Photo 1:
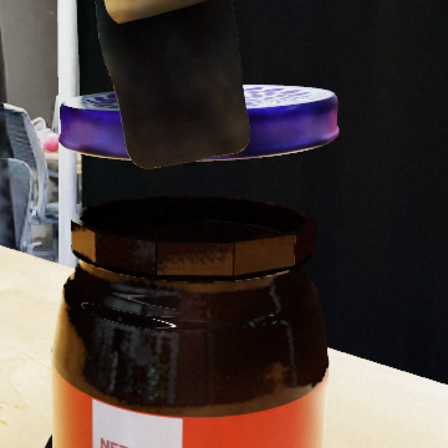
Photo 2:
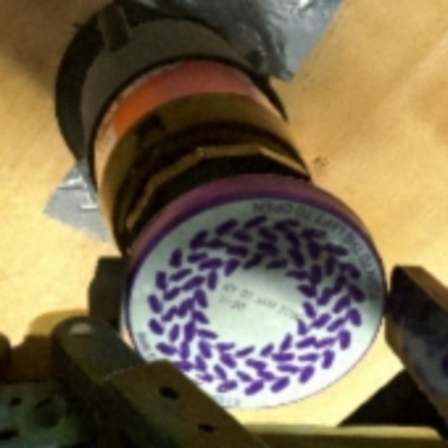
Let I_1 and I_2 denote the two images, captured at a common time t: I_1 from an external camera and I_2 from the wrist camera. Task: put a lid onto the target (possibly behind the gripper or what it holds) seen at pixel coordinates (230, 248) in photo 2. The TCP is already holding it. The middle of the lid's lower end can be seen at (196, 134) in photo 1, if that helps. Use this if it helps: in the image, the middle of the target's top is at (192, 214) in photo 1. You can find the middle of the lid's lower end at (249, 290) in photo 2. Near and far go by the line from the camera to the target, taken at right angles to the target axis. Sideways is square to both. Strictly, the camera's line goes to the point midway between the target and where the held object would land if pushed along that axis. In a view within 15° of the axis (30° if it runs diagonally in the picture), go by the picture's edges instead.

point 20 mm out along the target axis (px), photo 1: (193, 134)
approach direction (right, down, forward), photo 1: [0.00, 0.98, 0.21]
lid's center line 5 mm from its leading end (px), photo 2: (252, 301)
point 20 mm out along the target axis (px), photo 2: (248, 289)
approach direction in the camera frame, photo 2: [-0.09, -0.44, 0.89]
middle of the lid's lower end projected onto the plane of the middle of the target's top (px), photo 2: (231, 249)
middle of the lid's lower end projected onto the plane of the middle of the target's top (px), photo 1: (194, 214)
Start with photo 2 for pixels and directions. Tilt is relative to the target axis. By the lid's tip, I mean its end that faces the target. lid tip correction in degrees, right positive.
-5
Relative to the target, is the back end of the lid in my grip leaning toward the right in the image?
No
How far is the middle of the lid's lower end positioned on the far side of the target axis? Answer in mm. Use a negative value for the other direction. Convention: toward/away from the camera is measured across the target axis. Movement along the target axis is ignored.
0.6
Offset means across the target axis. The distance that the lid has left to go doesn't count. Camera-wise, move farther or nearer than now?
Nearer
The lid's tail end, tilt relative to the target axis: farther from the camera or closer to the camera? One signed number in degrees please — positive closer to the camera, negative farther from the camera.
4
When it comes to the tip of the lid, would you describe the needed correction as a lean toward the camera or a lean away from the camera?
Toward
